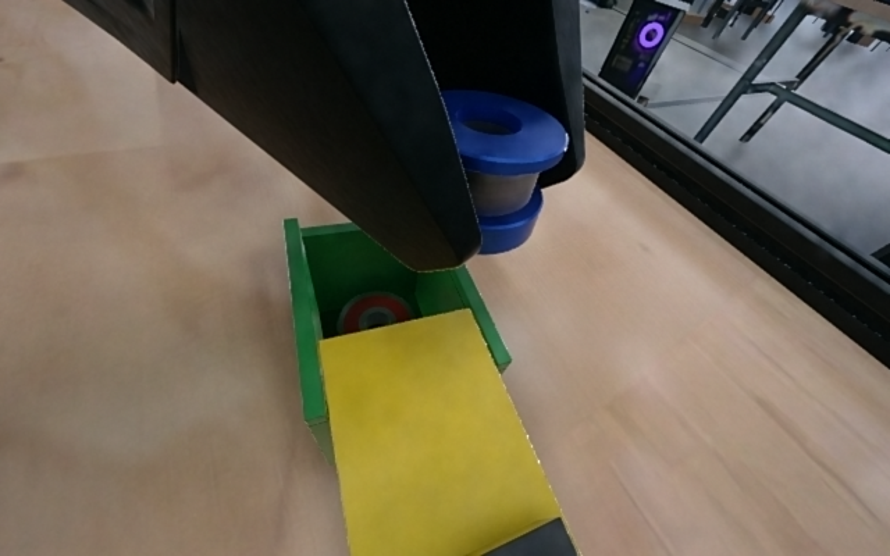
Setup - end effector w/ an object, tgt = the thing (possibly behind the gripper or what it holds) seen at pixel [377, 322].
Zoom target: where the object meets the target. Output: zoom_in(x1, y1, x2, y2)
zoom_in(170, 0, 650, 480)
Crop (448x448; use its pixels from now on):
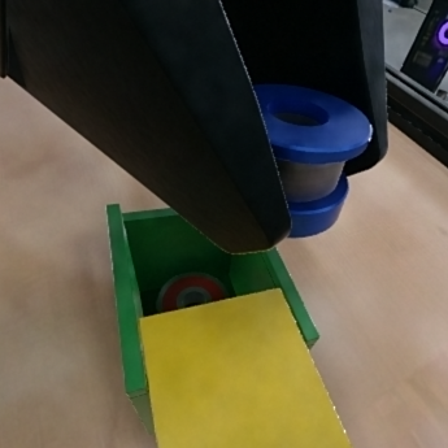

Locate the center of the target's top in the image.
[194, 301]

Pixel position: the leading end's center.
[280, 197]

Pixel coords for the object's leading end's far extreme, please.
[280, 165]

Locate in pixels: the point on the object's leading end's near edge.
[279, 239]

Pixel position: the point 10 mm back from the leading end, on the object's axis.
[292, 140]

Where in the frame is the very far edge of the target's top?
[200, 271]

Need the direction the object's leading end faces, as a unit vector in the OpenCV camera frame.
[-0.12, 0.68, 0.73]

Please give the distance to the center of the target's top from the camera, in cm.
8.4 cm

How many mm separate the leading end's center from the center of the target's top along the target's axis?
39 mm

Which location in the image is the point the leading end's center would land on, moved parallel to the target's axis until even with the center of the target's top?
[247, 312]

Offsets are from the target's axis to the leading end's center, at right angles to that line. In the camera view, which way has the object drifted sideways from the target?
To the right

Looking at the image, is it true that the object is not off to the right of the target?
No

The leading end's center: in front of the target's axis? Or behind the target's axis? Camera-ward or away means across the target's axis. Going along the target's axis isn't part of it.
in front

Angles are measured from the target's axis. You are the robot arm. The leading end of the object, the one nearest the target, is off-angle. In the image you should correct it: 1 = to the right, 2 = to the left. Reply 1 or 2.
2

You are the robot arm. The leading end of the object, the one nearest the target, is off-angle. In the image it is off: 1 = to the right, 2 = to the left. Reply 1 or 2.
1

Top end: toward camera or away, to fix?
toward

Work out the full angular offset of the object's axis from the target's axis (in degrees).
5
